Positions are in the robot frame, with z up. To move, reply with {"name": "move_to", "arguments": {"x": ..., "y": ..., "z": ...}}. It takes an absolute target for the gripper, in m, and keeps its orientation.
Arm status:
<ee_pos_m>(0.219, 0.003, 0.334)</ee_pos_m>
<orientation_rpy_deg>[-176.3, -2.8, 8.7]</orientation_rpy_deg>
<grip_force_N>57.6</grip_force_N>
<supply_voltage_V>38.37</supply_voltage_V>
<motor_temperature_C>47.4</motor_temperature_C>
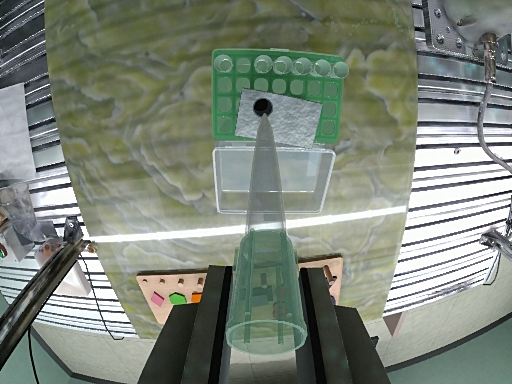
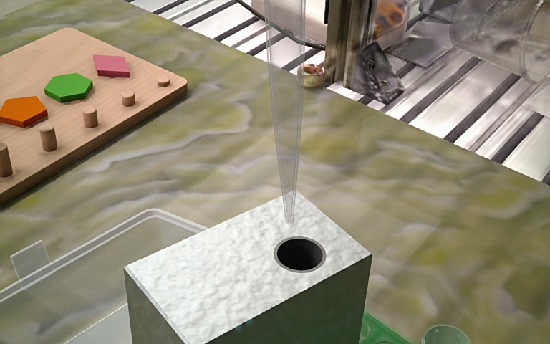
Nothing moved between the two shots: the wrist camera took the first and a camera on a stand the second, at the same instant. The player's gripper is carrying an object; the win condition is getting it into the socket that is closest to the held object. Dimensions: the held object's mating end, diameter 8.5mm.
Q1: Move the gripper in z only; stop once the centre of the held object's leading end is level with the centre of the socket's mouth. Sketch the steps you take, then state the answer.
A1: Now at (0.219, 0.003, 0.334)
Move by (0.000, 0.000, -0.010)
x: 0.219 + 0.000 = 0.219
y: 0.003 + 0.000 = 0.003
z: 0.334 - 0.010 = 0.324
Answer: {"name": "move_to", "arguments": {"x": 0.219, "y": 0.003, "z": 0.324}}

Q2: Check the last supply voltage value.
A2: 38.37 V
